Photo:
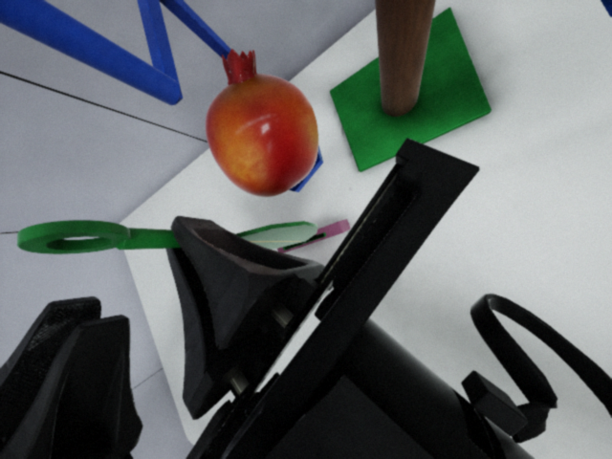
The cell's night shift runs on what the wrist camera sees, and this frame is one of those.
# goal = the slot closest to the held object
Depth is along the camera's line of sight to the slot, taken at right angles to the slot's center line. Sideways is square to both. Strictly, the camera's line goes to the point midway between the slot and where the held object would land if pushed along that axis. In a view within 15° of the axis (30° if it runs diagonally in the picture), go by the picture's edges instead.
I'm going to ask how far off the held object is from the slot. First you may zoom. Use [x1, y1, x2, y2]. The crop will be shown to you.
[80, 160, 340, 420]
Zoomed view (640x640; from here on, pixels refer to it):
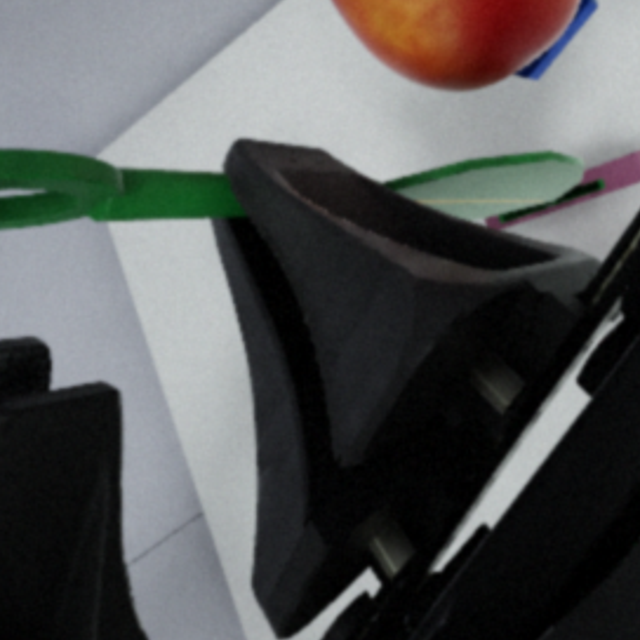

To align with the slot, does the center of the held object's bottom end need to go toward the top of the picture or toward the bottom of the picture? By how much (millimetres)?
down, 1.2 mm

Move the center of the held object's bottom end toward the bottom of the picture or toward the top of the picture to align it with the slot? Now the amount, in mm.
down, 1.2 mm

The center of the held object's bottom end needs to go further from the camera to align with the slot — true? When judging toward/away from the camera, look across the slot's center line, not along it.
yes
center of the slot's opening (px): [548, 202]
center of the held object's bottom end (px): [553, 197]
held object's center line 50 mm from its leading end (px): [498, 197]
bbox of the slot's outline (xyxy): [501, 180, 601, 222]
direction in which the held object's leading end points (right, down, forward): [0.43, 0.05, 0.90]
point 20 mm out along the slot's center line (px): [530, 209]

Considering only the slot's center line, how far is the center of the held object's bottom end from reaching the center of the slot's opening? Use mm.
Hard to tell at this size: about 0 to 22 mm. A closer look would settle it.
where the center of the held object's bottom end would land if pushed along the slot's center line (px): [558, 196]
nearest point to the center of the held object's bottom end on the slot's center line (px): [544, 204]
